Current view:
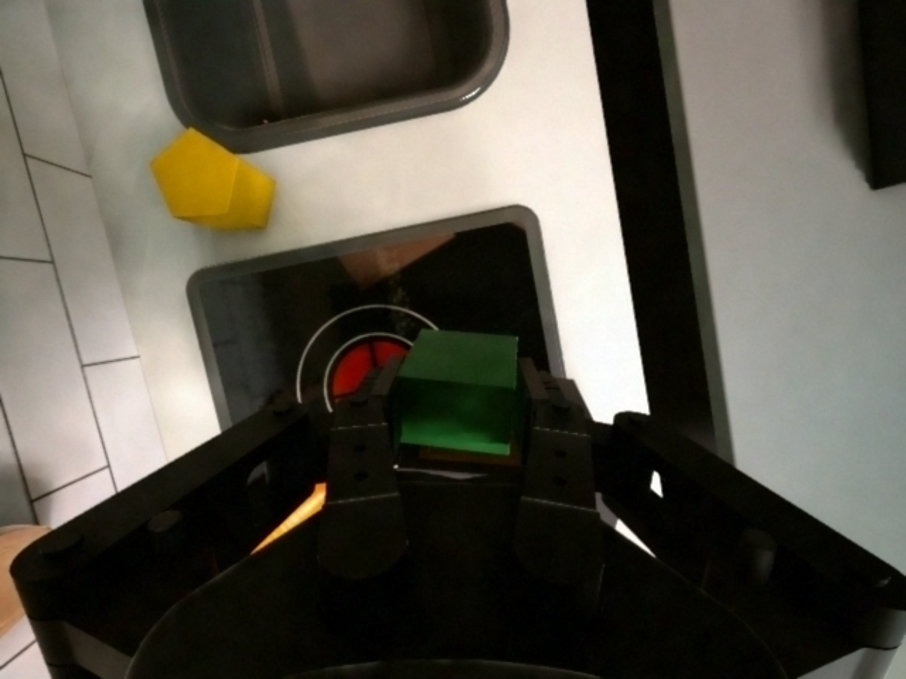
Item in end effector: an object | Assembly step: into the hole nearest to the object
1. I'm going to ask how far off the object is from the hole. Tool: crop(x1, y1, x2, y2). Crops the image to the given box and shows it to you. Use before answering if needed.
crop(330, 240, 650, 560)
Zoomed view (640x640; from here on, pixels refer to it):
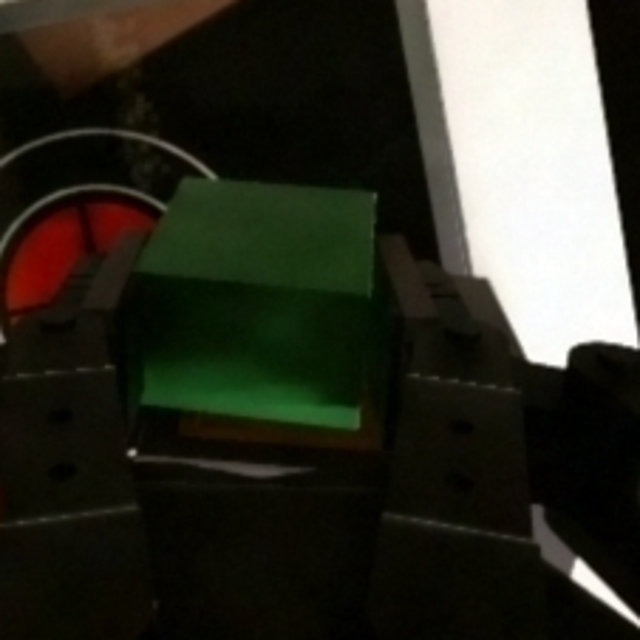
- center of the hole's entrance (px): (307, 366)
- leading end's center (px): (261, 351)
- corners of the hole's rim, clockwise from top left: (210, 304), (397, 319), (430, 444), (194, 426)
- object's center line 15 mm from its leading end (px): (263, 281)
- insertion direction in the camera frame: [-0.07, 0.92, 0.39]
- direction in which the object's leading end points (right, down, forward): [-0.02, 0.91, 0.42]
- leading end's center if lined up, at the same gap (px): (310, 345)
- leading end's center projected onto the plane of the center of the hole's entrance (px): (258, 373)
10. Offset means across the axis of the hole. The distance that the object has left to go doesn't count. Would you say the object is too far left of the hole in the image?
Yes
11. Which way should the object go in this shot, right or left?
It should go right.
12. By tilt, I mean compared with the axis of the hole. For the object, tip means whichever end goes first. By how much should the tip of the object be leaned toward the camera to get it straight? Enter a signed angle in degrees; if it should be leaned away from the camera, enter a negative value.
2°
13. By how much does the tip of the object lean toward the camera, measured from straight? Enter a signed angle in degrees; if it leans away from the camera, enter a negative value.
-2°
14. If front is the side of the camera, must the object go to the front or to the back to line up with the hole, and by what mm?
To the back, 4.2 mm.
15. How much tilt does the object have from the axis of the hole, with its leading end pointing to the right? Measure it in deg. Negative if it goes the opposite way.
3
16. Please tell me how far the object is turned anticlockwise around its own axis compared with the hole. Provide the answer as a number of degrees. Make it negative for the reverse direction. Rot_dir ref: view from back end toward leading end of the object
-7
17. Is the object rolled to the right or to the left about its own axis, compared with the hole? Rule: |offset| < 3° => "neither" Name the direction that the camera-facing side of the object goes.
left
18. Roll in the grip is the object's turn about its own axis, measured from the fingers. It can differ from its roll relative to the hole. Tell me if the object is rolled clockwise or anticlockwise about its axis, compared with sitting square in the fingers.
clockwise
